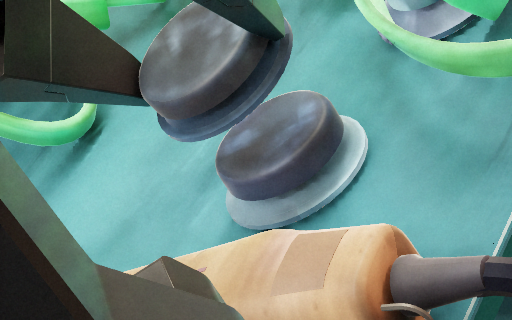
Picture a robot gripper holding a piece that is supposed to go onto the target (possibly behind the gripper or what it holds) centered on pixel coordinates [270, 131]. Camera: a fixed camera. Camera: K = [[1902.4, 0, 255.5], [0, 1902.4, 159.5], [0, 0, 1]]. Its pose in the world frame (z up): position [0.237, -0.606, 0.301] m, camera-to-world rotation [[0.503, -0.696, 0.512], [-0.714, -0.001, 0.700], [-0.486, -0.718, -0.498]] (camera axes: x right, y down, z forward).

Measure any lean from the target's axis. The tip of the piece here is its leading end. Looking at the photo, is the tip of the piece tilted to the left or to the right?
To the right.

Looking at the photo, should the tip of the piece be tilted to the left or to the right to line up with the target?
To the left.

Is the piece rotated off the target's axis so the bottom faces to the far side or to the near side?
far side

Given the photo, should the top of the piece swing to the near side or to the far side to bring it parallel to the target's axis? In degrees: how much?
far side, 4°

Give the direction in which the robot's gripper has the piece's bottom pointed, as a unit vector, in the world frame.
[0.17, -0.03, -0.99]

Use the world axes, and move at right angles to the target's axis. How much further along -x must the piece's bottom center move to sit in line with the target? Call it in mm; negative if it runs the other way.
-4.0

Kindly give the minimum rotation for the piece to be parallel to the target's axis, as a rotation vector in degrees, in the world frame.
[2, 10, 0]

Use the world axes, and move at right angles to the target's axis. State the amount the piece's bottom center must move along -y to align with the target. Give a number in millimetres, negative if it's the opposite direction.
-2.0

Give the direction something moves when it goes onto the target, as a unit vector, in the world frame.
[0.00, 0.00, -1.00]

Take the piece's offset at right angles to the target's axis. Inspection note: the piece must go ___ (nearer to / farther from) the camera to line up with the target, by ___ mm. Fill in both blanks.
Farther from, 4.0 mm

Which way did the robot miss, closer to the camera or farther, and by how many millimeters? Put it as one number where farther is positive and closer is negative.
-4.0 mm

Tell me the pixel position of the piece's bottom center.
[226, 77]

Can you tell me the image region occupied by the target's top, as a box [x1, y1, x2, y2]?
[214, 87, 326, 176]

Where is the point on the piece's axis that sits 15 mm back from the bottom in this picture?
[200, 49]

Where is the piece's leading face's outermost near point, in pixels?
[252, 114]

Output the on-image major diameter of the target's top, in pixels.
129 px

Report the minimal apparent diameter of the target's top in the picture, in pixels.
63 px

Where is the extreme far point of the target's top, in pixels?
[252, 105]

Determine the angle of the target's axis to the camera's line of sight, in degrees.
61°

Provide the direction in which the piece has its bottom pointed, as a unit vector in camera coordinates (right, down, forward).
[0.59, 0.59, 0.55]

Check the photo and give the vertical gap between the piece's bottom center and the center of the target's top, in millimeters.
29.1 mm

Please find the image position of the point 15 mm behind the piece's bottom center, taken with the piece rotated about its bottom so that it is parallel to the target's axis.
[204, 44]

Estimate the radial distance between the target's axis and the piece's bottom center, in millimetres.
4.5 mm
